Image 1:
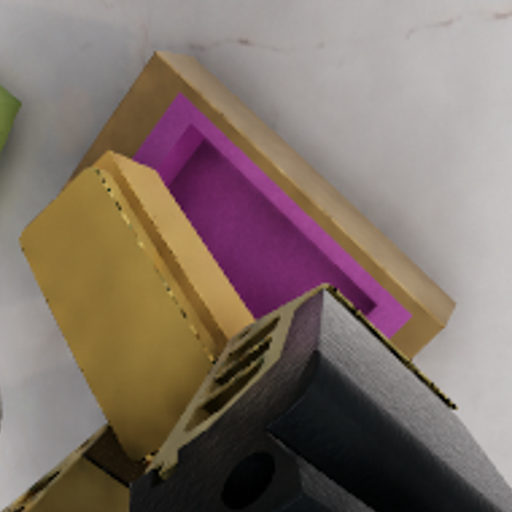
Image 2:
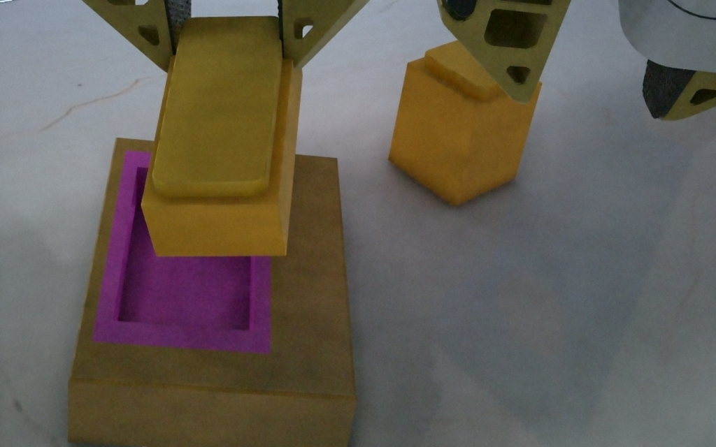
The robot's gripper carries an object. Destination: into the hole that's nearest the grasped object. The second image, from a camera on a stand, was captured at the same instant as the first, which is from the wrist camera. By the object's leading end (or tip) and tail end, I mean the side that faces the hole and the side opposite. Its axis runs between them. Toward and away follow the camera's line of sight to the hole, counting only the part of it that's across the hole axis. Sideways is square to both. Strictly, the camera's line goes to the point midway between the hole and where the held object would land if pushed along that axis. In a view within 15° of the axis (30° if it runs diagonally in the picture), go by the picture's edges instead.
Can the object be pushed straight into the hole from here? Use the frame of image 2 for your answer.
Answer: No. Swing the object's tail end 12 degrees right and 13 degrees away from the camera, pivoting on its leading end. Twist it 5 degrees counterclockwise, as seen from its tail end. Shift the object 9.2 mm left and 2.8 mm toward the camera. Then slide it straight in.
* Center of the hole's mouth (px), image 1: (239, 258)
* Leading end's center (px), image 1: (172, 315)
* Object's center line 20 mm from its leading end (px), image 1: (121, 309)
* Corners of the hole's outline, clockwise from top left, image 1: (190, 122), (377, 305), (286, 392), (121, 216)
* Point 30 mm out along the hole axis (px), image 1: (179, 284)
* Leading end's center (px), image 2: (234, 160)
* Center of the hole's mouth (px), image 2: (191, 242)
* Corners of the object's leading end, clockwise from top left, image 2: (189, 76), (302, 74), (286, 256), (155, 257)
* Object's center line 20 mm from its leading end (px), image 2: (223, 104)
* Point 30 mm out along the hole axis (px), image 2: (198, 150)
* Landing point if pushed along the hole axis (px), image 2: (225, 239)
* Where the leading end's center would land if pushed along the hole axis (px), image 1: (225, 289)
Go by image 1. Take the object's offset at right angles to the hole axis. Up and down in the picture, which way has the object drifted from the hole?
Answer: Down
